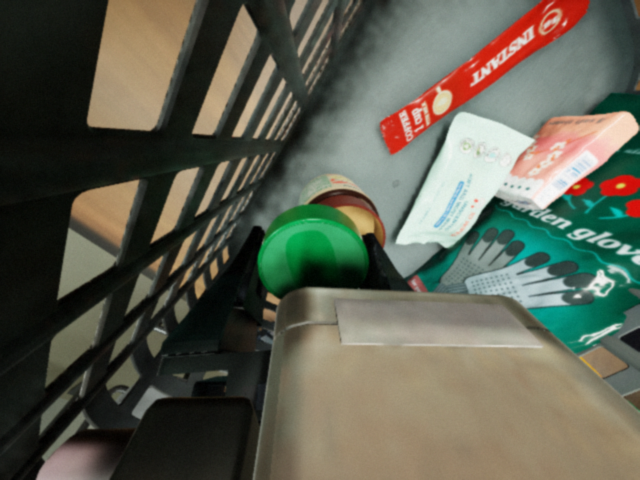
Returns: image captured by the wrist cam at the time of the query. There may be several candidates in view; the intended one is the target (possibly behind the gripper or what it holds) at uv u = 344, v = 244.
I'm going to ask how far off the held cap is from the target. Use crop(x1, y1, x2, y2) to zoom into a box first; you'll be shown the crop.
crop(190, 100, 450, 360)
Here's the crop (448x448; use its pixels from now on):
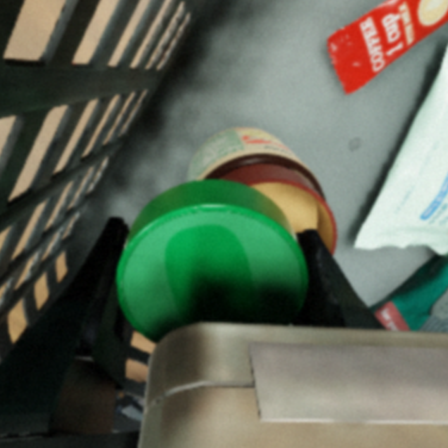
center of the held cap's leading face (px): (212, 259)
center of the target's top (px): (265, 248)
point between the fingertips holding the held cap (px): (213, 233)
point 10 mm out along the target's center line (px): (270, 261)
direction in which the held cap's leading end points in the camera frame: [-0.05, -0.50, 0.86]
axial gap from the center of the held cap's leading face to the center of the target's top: 2.8 mm
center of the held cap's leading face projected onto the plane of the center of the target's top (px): (212, 256)
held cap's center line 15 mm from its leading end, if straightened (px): (214, 282)
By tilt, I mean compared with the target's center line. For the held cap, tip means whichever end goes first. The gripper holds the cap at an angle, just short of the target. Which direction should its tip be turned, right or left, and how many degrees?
Left, 2 degrees
